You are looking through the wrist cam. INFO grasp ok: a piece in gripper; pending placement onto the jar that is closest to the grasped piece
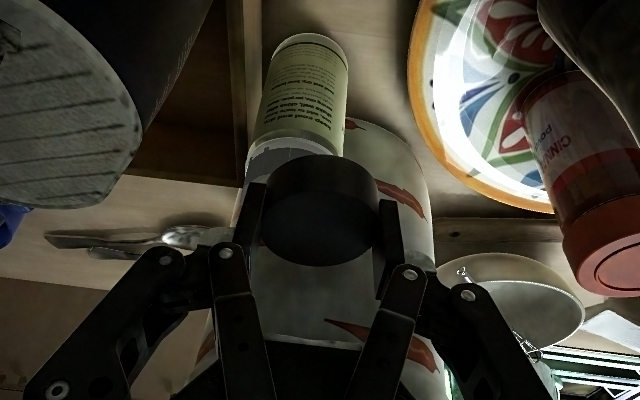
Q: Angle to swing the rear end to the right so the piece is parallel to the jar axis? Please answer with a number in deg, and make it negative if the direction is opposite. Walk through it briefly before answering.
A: Leading end at (320, 197)
20 mm back along its center line: (319, 232)
If it were straight, that would be at (316, 234)
The difference has a component of 2.3 px to the right
At about 2.48 px/mm, that's 2.3 / 2.48 = 0.9 mm
Its rear end leans asin(0.9 / 20) = 3° that way, so its leading end points to the left
So: -3
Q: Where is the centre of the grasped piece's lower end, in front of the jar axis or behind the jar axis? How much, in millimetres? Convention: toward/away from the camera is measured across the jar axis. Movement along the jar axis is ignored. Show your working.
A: Leading end at (320, 197), jar at (288, 206)
Gap along the axis ≈ 2.2 mm
Pushed straight on, it lands at (320, 193)
Its miss has a component of 17.0 px toward the viewer
Scale that way ≈ 1.44 px/mm
Offset = 17.0 / 1.44 = 11.8 mm
So: 11.8 mm in front
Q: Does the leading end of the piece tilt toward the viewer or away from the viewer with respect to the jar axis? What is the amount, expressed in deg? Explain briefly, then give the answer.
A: If it were straight, the piece would be seen about 50° from end-on
It's seen about 46° from end-on
Its rear end leans 50 - 46 = 4° toward the viewer, so its leading end points away from the viewer
So: 4 degrees away
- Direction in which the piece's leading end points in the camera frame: [0.03, -0.73, 0.68]
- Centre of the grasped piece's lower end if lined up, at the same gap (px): (288, 209)
